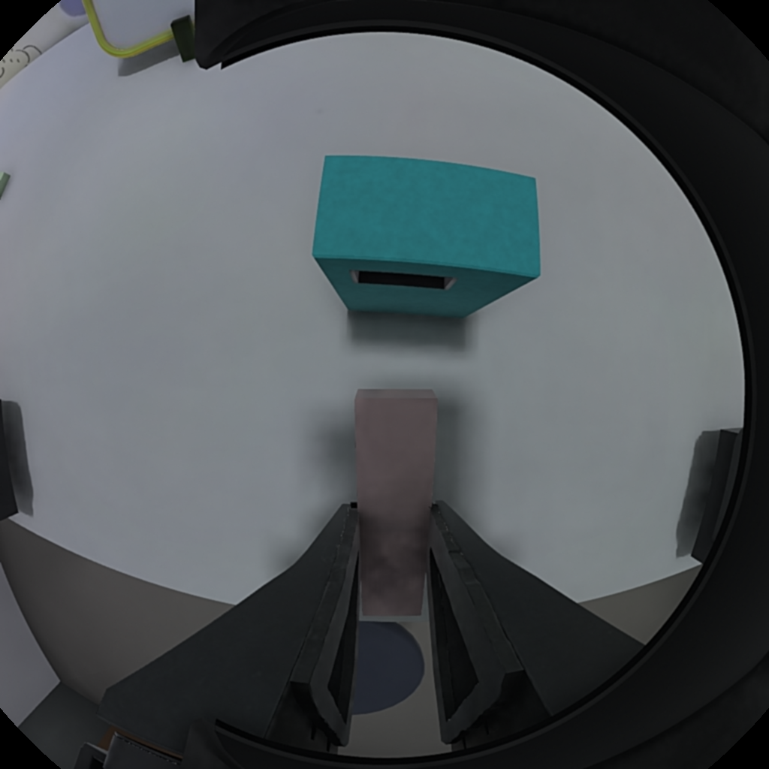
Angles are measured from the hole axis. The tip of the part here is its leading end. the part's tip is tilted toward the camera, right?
yes
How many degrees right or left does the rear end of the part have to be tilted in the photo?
3° left.
